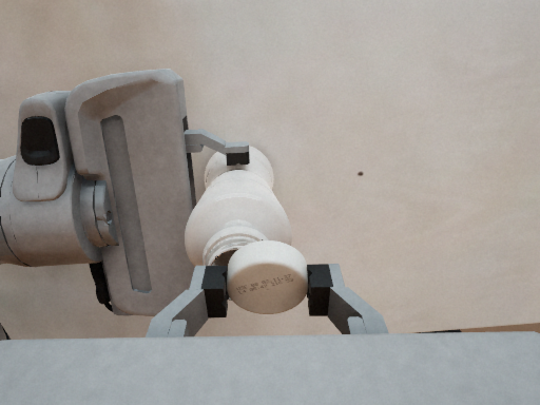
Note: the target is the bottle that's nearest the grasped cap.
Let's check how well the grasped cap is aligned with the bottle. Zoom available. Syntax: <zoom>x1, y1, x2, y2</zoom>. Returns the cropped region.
<zoom>150, 160, 380, 390</zoom>
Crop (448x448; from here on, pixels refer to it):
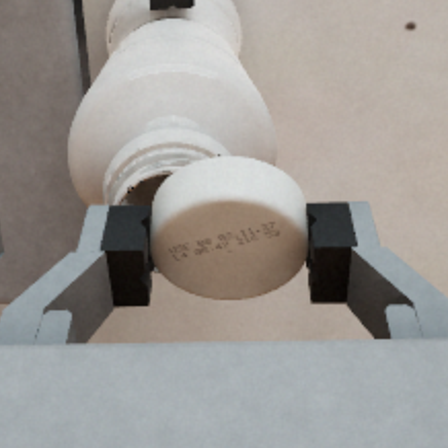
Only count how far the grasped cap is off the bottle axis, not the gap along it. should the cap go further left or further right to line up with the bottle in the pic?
further left
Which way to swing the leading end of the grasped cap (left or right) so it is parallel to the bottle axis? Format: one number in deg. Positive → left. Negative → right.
5
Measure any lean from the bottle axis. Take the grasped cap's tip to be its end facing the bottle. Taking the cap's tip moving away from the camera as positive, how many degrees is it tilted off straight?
-15°
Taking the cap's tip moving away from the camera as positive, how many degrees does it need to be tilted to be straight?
15°
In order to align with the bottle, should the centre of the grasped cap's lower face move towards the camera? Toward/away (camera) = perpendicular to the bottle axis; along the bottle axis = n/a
no
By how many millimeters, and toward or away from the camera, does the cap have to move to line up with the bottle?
8 mm away from the camera.
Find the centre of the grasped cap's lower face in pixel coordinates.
[229, 212]
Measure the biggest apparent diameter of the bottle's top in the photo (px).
125 px
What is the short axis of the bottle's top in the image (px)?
107 px
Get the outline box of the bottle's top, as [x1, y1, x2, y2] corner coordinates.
[110, 169, 235, 275]
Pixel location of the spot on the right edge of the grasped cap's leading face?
[306, 211]
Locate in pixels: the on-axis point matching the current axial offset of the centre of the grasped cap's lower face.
[173, 245]
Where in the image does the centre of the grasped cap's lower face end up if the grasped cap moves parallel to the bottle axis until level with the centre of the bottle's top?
[226, 192]
